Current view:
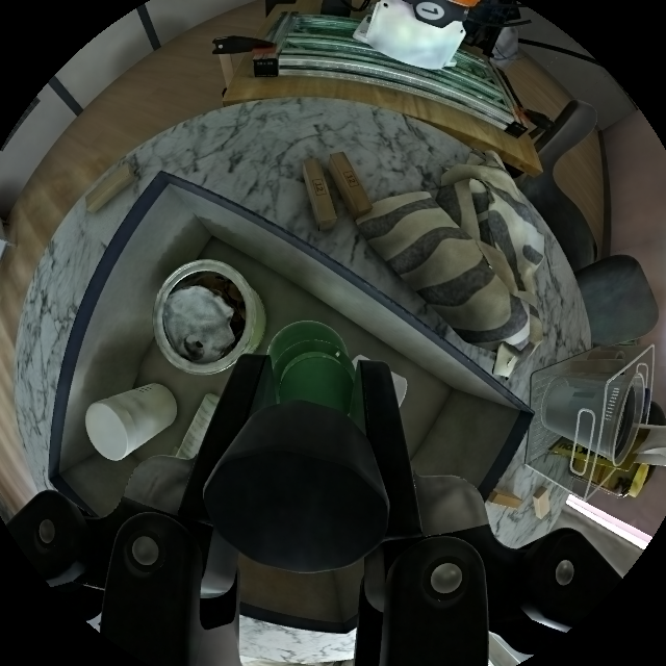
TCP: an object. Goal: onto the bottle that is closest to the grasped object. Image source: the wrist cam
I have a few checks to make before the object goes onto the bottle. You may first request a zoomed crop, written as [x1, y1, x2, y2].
[170, 290, 450, 570]
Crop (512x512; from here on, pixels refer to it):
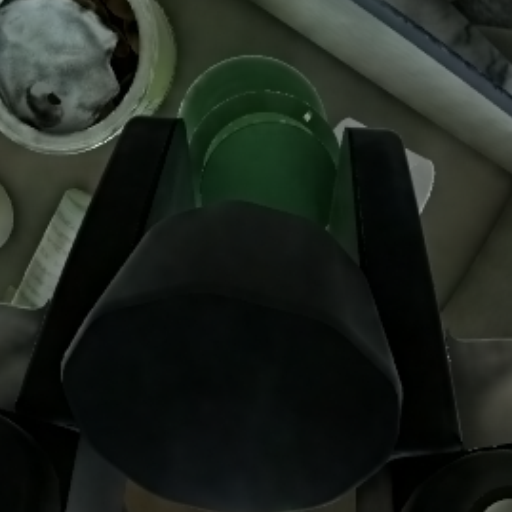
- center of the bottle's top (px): [270, 191]
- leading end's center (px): [244, 314]
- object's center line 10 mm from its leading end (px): [231, 388]
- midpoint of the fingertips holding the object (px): [261, 175]
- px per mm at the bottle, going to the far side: 6.8
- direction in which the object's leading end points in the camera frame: [0.00, -0.10, 1.00]
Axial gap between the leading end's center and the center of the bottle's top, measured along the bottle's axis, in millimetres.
Can't tell exactly from nearly end-on: about 23 to 34 mm. A look from the side would settle it.
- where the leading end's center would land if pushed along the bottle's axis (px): [241, 226]
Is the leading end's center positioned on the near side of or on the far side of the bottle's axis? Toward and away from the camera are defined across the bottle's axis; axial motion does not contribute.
far side
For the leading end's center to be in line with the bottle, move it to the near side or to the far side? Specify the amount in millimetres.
near side, 4.6 mm
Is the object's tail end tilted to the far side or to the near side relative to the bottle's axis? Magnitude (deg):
far side, 5°
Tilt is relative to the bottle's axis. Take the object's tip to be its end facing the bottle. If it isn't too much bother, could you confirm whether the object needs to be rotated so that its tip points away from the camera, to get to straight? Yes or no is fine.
Yes
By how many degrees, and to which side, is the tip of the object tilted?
8° to the right
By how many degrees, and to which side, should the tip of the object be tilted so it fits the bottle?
8° to the left
